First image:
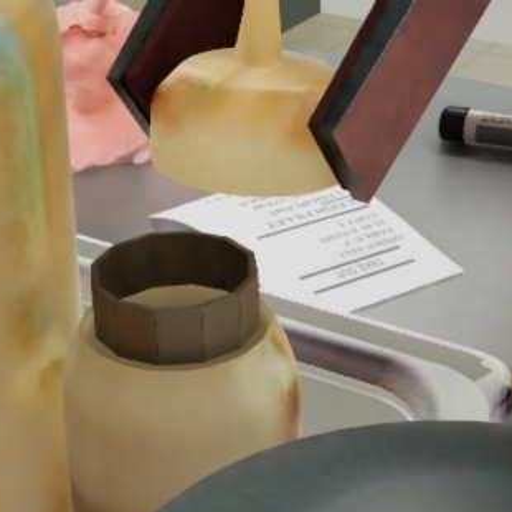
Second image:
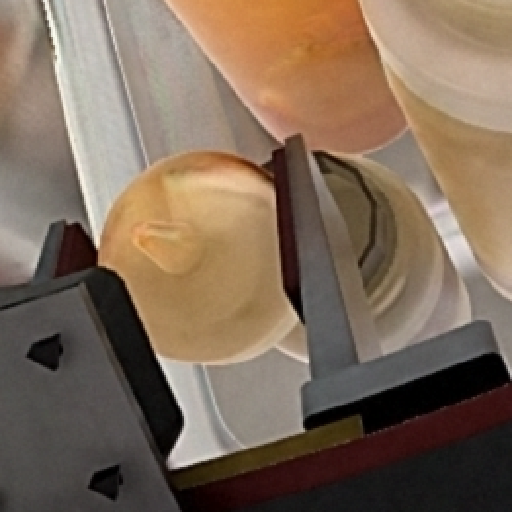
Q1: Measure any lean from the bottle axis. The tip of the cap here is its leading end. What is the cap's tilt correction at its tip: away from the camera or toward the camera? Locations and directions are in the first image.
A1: The tip needs 4° away from the camera.
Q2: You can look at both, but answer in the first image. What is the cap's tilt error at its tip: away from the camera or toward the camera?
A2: The tip is off by 4° toward the camera.
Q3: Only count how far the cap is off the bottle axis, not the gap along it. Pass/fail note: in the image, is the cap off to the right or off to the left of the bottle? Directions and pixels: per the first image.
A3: Off to the right
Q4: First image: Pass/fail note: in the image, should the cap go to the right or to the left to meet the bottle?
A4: To the left
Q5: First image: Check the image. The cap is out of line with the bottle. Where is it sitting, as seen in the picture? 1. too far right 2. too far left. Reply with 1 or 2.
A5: 1
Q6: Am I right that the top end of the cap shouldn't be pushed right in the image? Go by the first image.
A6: Yes
